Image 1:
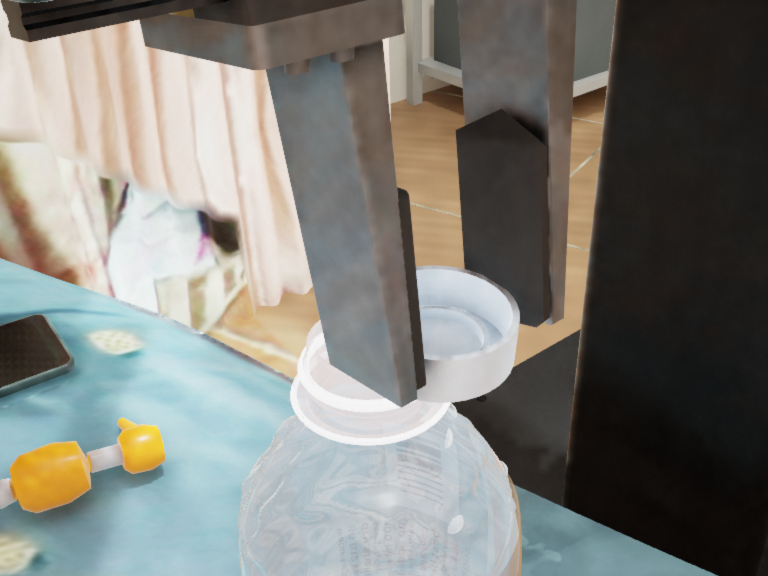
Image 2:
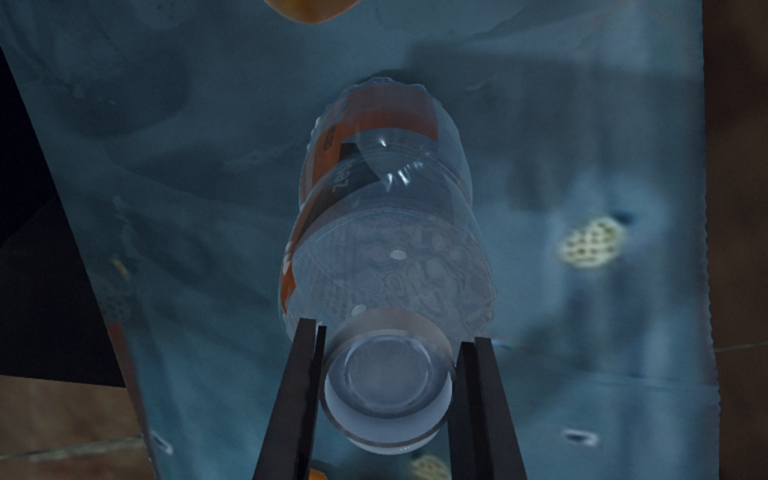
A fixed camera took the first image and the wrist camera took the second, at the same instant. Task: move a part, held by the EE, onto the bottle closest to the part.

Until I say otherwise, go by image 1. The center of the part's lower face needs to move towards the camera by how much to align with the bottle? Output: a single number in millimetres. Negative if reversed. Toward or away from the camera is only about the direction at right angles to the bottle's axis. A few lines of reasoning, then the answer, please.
Image 1: leading end at (436, 353), bottle at (369, 339)
Image 2: leading end at (387, 364), bottle at (390, 413)
Let g be the gap along the axis, d the offset away from image 1's camera, and s the offset to the right in image 1
s ≈ 15.3 mm
In image 1 it looks -3.8 mm out along the axis: 0.82 g + 0.58 d - 0.03 s = -3.8
In image 2 it looks -0.5 mm across the axis (right is positive): -0.74 d - 0.67 s = -0.5
Solving: g = 5.2 mm, d = -13.2 mm
So: -13.2
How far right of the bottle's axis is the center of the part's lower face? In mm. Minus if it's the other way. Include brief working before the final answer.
Leading end at (436, 353), bottle at (369, 339)
Gap along the axis ≈ 5.3 mm
Pushed straight on, it lands at (436, 372)
Its miss has a component of 66.3 px right
Scale that way ≈ 4.34 px/mm
Offset = 66.3 / 4.34 = 15.3 mm
So: 15.3
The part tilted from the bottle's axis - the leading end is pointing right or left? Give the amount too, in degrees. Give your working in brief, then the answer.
Leading end at (436, 353)
10 mm back along its center line: (438, 317)
If it were straight, that would be at (436, 316)
The difference has a component of 2.2 px right
At about 4.66 px/mm, that's 2.2 / 4.66 = 0.5 mm
Its rear end leans asin(0.5 / 10) = 3° that way, so its leading end points left
So: 3° left
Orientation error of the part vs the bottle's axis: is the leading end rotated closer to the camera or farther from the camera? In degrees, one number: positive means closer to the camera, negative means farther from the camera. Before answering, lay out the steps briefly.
If it were straight, the part would be seen about 54° from end-on
It's seen about 51° from end-on
Its rear end leans 54 - 51 = 3° closer to the camera, so its leading end points farther from the camera
So: -3
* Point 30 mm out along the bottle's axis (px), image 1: (364, 227)
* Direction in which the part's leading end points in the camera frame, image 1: [-0.02, 0.82, 0.57]
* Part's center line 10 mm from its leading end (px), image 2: (388, 385)
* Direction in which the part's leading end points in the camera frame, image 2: [0.00, -0.37, 0.93]
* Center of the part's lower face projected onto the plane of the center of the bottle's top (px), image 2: (387, 352)
